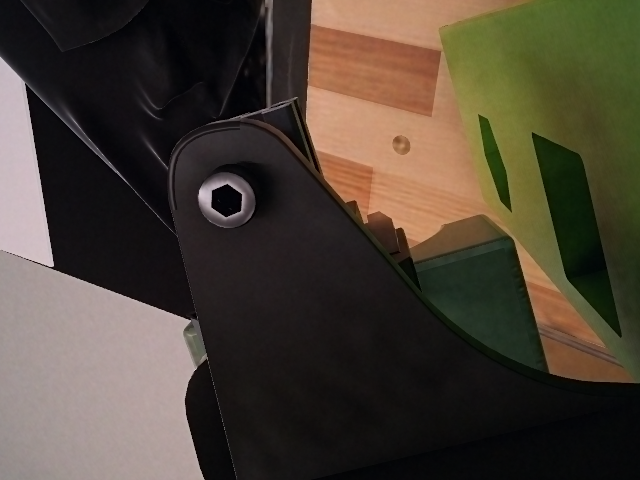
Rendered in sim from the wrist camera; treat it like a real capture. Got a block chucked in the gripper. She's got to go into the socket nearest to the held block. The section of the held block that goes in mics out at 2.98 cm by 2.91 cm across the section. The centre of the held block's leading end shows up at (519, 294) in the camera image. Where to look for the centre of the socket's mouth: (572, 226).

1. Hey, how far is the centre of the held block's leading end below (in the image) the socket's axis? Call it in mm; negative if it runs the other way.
10

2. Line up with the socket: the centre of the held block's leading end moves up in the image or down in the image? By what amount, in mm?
up, 10 mm

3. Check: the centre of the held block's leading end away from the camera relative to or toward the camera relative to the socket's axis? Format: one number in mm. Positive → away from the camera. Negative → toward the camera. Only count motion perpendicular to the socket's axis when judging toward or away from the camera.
-1

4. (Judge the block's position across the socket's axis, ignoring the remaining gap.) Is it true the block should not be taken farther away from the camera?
No

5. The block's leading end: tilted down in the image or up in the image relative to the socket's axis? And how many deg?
0 degrees

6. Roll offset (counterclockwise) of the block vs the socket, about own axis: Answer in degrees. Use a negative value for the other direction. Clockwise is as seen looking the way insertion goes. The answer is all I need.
5

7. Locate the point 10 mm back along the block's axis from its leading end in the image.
(468, 308)

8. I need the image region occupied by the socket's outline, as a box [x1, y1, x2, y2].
[530, 131, 623, 341]

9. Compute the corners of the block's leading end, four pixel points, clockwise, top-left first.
(487, 210), (514, 235), (557, 394), (523, 340)

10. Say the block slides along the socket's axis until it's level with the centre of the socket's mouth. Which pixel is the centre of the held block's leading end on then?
(590, 274)

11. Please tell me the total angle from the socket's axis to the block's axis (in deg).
0 degrees
